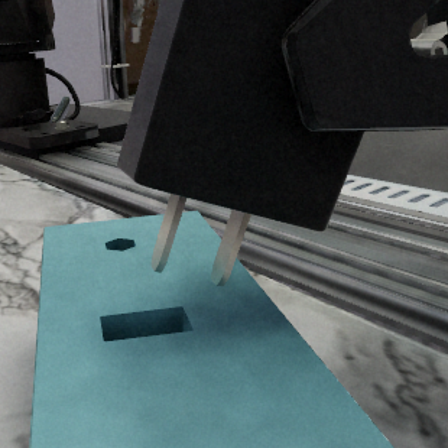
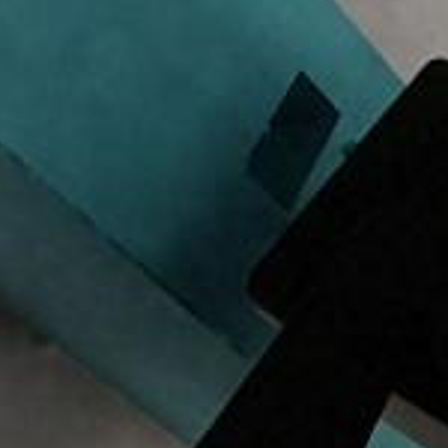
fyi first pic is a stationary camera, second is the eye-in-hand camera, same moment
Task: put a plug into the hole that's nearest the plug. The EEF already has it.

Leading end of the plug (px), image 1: (186, 276)
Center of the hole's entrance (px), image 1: (145, 323)
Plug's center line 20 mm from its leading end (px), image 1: (219, 176)
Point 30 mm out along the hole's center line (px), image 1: (136, 173)
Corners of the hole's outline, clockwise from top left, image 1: (99, 316), (182, 306), (193, 330), (103, 341)
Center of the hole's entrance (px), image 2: (294, 139)
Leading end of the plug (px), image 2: (317, 193)
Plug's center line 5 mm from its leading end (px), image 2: (341, 204)
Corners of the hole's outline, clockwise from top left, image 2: (300, 68), (342, 114), (288, 213), (242, 167)
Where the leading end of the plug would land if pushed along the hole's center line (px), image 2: (272, 199)
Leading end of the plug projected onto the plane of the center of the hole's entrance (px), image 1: (187, 313)

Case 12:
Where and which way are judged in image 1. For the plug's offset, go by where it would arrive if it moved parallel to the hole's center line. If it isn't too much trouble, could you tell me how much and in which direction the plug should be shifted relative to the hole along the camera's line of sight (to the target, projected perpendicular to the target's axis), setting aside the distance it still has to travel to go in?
3 mm toward the camera

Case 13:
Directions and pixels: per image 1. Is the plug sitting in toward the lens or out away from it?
out

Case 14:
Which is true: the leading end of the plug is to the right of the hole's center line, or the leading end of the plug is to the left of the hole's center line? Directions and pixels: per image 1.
Right

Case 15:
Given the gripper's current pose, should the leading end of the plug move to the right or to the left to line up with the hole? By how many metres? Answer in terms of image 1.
0.008 m left

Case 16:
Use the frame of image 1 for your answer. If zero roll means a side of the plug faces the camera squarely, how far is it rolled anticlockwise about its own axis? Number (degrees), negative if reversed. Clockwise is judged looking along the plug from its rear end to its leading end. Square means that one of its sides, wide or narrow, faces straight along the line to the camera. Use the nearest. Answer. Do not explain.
21

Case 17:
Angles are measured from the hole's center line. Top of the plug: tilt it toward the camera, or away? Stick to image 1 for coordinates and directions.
Toward

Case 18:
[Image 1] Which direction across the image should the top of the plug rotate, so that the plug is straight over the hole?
Left
